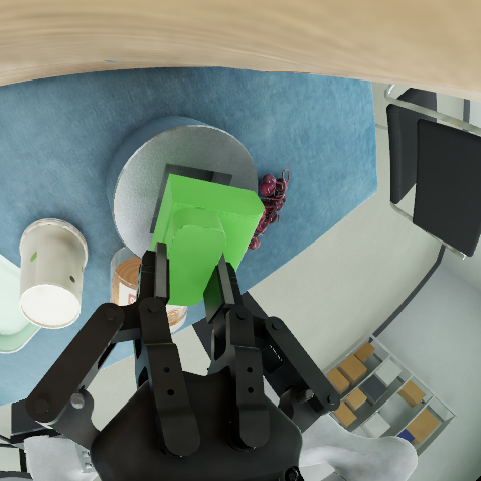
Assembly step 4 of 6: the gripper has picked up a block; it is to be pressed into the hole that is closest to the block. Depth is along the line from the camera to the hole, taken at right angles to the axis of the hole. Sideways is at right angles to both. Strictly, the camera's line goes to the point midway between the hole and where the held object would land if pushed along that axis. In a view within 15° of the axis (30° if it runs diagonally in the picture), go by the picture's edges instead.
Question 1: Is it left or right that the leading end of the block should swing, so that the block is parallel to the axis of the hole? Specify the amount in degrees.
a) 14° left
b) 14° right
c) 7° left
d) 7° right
a
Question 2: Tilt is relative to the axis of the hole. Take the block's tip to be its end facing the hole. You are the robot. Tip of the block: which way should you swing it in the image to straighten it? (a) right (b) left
b
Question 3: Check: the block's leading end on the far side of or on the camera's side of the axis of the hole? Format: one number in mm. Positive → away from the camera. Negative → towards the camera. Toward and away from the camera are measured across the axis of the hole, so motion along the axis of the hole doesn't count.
-10.4
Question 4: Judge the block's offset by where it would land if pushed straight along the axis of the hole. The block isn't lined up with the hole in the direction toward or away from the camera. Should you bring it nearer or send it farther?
Farther
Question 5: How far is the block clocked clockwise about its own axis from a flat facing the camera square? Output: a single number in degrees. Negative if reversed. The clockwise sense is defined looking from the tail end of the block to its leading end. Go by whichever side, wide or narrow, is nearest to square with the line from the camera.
30
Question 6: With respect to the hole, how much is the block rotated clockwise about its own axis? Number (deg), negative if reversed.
-1
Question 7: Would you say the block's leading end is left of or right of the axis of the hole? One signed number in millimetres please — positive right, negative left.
-3.2
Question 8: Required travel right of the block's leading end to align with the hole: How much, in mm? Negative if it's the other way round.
3.2
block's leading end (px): [200, 220]
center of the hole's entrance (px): [191, 203]
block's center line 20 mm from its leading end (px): [205, 237]
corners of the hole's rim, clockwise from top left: [166, 163], [232, 174], [212, 237], [149, 233]
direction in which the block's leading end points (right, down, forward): [-0.12, -0.44, 0.89]
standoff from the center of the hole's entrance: 41.0 mm
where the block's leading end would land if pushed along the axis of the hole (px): [181, 198]
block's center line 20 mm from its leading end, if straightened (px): [212, 234]
